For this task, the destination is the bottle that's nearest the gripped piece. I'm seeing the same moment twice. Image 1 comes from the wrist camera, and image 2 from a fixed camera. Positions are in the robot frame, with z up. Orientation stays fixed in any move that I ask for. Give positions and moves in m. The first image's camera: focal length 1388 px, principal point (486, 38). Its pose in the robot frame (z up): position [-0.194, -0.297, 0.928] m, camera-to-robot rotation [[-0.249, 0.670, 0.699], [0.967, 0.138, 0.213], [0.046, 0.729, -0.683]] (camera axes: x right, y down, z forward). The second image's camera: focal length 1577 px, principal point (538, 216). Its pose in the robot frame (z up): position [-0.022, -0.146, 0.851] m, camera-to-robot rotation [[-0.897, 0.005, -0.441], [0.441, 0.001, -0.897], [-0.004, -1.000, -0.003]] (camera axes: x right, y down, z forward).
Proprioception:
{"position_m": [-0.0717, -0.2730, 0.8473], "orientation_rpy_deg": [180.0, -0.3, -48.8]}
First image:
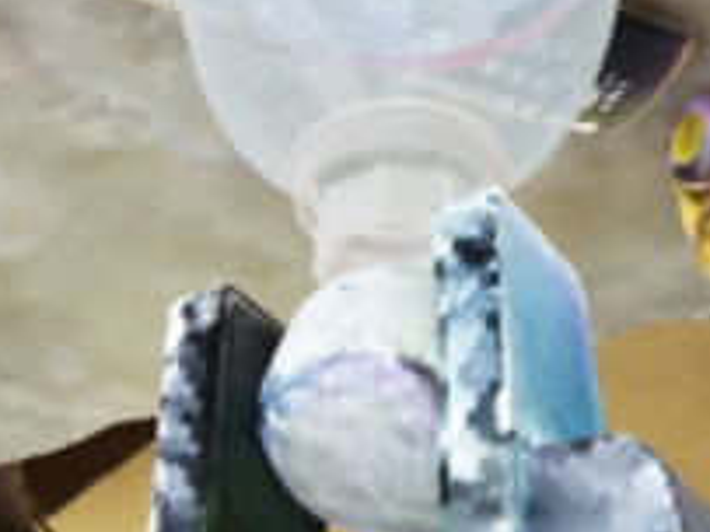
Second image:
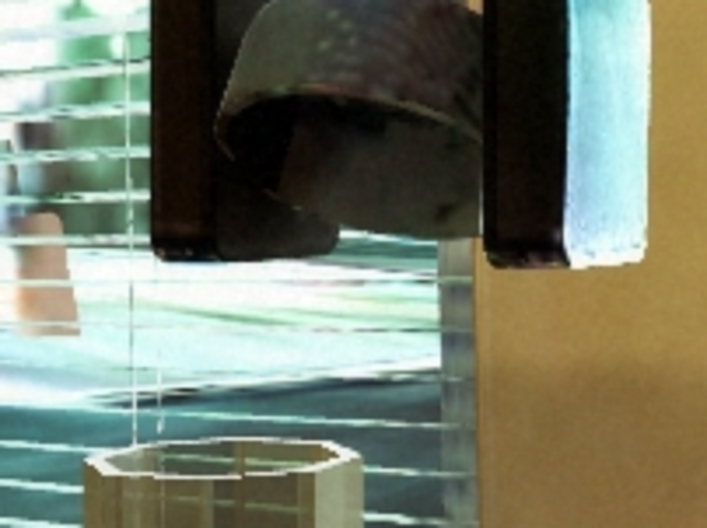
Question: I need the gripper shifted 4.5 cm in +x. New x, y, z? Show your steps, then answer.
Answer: Now at [-0.0717, -0.2730, 0.8473]
Move by [0.0450, 0.0000, 0.0000]
x: -0.0717 + 0.0450 = -0.0267
y: -0.2730 + 0.0000 = -0.2730
z: 0.8473 + 0.0000 = 0.8473
=> [-0.0267, -0.2730, 0.8473]
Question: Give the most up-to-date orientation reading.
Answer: [180.0, -0.3, -48.8]
